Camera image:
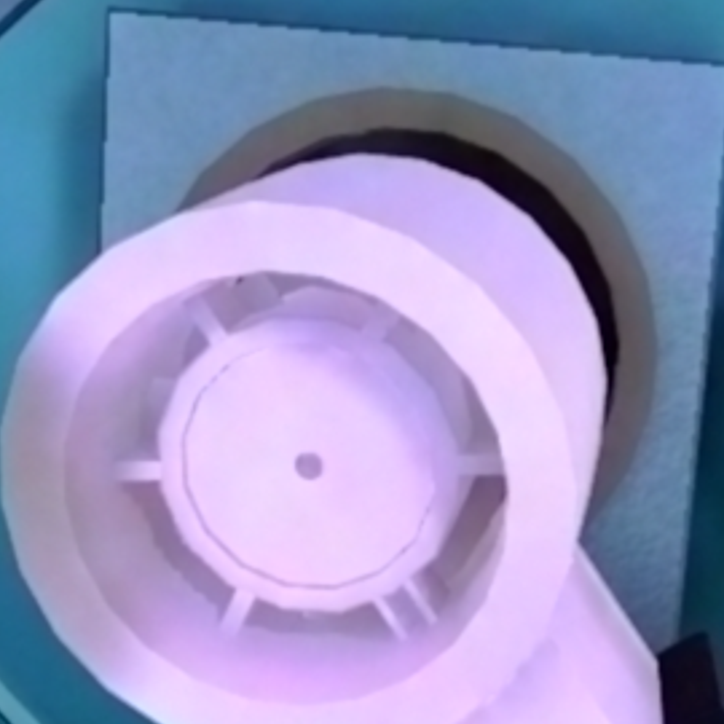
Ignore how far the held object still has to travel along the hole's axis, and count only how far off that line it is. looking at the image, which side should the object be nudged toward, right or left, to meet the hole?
left

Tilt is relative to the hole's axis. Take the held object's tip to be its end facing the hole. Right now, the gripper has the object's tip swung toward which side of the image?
Right

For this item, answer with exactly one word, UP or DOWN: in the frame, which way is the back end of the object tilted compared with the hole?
DOWN

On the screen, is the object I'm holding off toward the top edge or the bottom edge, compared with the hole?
bottom

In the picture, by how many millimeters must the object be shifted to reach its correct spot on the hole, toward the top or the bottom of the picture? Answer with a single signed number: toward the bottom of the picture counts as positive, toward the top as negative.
-1.1 mm

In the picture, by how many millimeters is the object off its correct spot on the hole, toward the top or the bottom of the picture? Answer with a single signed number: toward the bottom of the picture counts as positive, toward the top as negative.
+1.1 mm
